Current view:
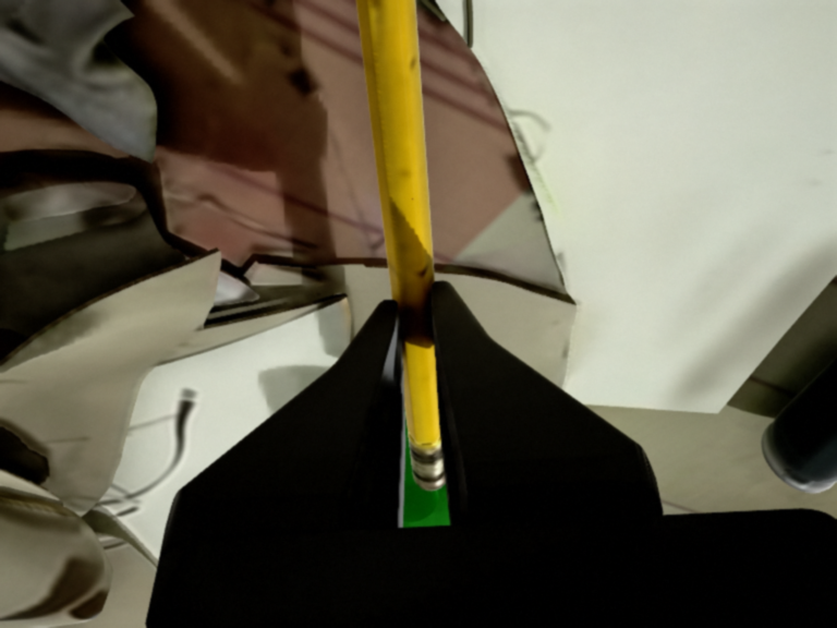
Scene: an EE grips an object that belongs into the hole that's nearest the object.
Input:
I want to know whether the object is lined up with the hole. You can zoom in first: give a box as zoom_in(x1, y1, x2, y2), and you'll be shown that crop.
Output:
zoom_in(360, 360, 540, 540)
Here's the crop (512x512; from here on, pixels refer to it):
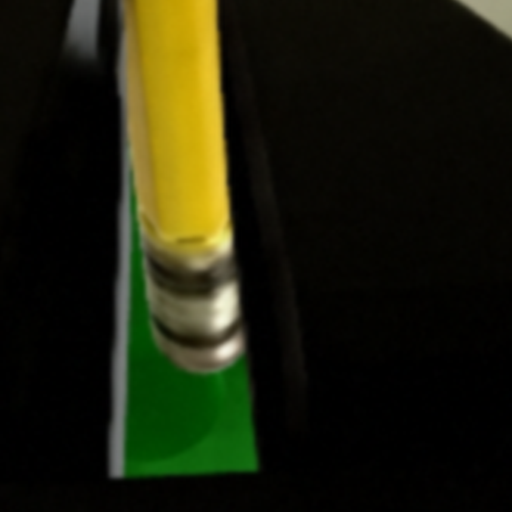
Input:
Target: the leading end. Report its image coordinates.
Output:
(202, 333)
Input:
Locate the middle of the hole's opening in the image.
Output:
(148, 391)
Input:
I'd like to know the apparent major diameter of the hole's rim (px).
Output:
154 px
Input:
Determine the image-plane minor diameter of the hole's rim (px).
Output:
135 px
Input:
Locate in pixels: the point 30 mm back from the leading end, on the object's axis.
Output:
(181, 112)
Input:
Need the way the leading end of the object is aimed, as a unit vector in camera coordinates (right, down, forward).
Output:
[0.06, 0.65, 0.76]
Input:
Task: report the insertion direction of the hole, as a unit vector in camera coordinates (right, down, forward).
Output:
[0.06, 0.63, 0.77]
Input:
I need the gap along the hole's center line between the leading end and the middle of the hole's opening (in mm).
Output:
9.1 mm
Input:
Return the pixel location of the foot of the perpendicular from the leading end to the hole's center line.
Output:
(140, 335)
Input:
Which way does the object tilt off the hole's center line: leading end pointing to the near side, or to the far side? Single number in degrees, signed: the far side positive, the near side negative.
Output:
-1
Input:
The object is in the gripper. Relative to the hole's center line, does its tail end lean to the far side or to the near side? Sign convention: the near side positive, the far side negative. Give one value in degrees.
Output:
-1
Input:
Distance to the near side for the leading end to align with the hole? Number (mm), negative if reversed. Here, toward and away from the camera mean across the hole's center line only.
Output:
-0.5
